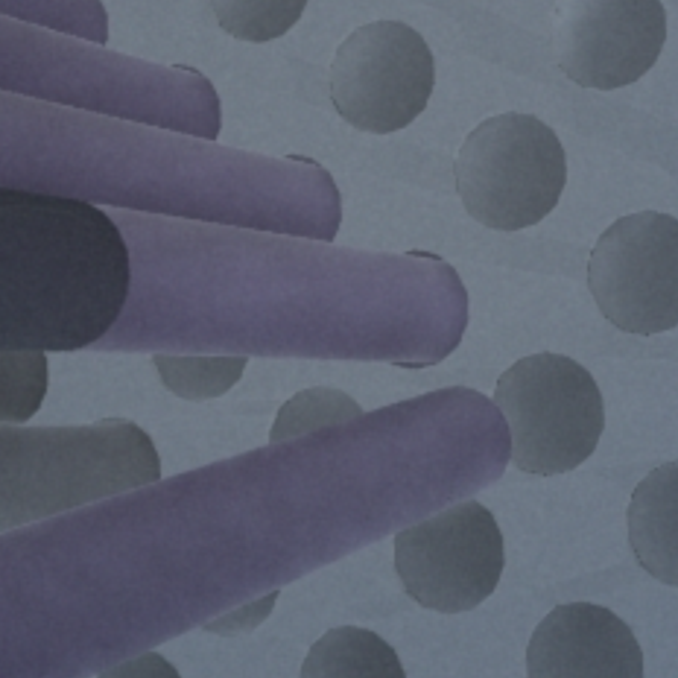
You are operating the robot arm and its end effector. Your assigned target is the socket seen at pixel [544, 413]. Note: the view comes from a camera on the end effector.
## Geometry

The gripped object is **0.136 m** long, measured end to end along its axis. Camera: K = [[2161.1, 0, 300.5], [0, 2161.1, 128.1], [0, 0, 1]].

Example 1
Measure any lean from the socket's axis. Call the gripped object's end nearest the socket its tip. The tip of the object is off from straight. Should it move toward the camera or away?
away
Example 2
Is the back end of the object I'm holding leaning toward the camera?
No.
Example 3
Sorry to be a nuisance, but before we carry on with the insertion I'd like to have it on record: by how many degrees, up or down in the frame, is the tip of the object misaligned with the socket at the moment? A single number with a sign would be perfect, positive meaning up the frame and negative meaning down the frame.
+7°
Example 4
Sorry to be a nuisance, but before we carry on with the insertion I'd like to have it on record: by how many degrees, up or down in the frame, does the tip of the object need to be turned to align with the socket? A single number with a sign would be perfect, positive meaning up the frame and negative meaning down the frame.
-7°
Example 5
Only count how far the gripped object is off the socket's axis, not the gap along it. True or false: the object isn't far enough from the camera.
False
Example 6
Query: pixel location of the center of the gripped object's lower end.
(465, 438)
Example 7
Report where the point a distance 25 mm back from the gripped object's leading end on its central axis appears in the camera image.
(335, 490)
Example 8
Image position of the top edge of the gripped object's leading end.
(460, 383)
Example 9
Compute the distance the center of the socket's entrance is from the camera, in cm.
17.2 cm
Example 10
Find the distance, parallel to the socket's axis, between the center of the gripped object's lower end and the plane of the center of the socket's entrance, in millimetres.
3.3 mm
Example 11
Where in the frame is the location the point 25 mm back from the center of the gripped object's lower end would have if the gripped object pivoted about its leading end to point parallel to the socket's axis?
(344, 446)
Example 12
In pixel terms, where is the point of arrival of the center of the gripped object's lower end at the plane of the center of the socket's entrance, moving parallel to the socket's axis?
(479, 437)
